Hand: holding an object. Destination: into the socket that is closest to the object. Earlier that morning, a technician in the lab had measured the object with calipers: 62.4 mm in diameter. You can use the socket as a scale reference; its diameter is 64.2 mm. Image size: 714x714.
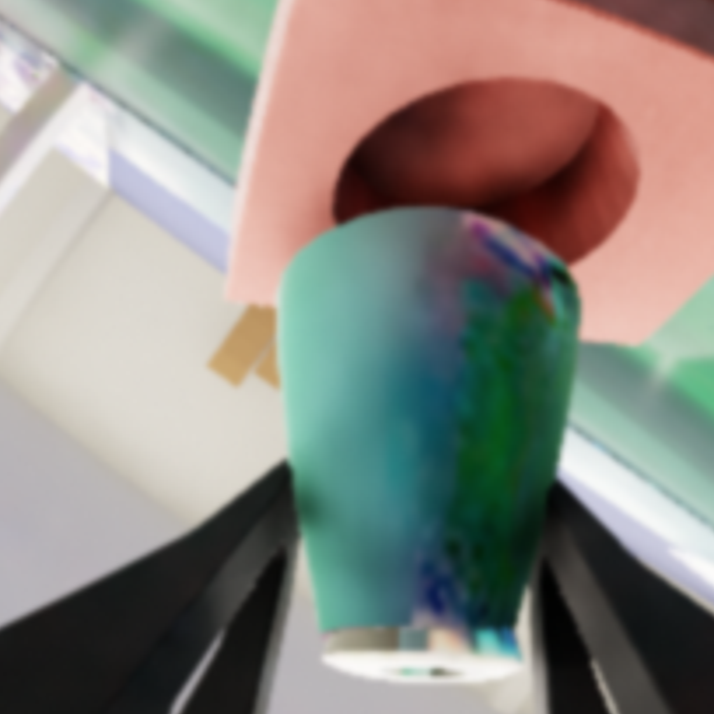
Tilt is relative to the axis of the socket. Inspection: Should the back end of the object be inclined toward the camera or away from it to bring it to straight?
The back end should be inclined 6.3° away from the camera.
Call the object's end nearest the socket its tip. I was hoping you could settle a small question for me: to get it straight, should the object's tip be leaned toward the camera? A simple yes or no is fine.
Yes
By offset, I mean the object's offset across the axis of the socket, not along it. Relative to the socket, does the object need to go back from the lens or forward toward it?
Forward toward the lens, 13 mm.
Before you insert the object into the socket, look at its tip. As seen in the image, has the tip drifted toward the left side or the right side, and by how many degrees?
The right side, 7.2 degrees
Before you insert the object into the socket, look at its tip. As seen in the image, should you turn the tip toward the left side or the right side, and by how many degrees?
The left side, 7.2 degrees
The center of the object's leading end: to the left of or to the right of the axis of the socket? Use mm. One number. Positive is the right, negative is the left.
-16
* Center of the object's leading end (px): (428, 306)
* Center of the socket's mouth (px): (490, 203)
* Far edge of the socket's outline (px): (500, 291)
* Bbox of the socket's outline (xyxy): [333, 77, 639, 294]
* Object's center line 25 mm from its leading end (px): (424, 411)
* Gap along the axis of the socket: 14 mm
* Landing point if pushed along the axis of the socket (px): (421, 255)
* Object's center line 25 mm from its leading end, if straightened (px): (443, 416)
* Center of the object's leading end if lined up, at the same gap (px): (503, 256)
